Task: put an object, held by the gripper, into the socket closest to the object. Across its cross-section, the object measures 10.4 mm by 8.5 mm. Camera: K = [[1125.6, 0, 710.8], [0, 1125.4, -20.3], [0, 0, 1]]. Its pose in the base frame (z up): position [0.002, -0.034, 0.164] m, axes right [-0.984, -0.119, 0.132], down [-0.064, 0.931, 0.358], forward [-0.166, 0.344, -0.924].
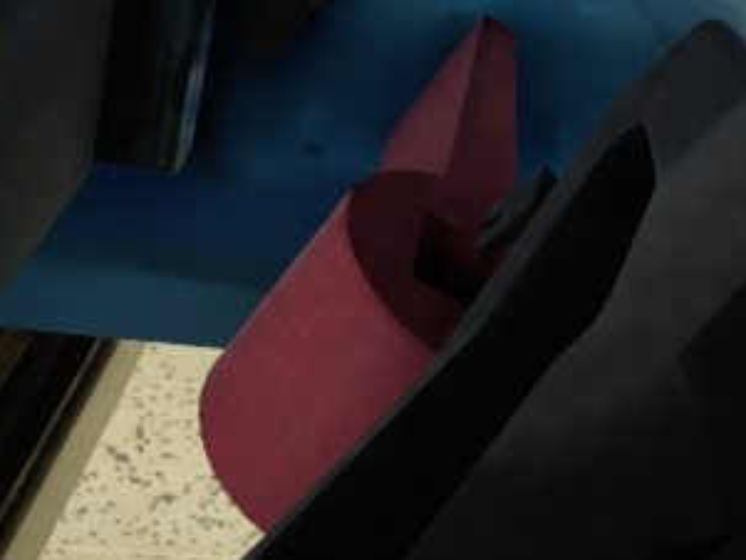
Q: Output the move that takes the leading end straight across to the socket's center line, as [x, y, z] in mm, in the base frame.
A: [1.4, -0.9, -3.7]
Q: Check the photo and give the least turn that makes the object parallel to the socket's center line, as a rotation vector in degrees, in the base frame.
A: [4, -2, 8]
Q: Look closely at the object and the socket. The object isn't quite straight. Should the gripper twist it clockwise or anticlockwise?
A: anticlockwise
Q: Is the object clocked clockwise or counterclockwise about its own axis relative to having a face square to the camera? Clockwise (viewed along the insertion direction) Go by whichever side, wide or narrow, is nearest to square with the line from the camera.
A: counterclockwise
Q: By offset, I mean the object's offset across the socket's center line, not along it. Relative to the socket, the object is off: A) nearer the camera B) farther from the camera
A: A
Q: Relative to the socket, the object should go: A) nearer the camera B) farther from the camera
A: B
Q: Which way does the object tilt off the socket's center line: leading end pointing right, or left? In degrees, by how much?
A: left, 9 deg
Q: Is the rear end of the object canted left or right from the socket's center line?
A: right
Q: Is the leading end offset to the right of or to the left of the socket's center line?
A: right
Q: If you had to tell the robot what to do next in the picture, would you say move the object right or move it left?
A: I'd say move it left.
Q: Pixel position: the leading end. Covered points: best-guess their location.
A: (517, 266)
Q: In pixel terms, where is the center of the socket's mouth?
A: (475, 273)
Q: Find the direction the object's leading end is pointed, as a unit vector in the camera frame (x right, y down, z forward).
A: [-0.74, 0.64, 0.22]
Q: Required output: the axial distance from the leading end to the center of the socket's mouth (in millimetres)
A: 5.2 mm
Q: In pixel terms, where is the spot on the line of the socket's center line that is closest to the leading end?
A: (505, 237)
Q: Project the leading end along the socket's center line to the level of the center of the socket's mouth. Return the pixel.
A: (486, 303)
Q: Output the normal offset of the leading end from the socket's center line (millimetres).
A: 4.1 mm
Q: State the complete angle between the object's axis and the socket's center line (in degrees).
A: 9 deg
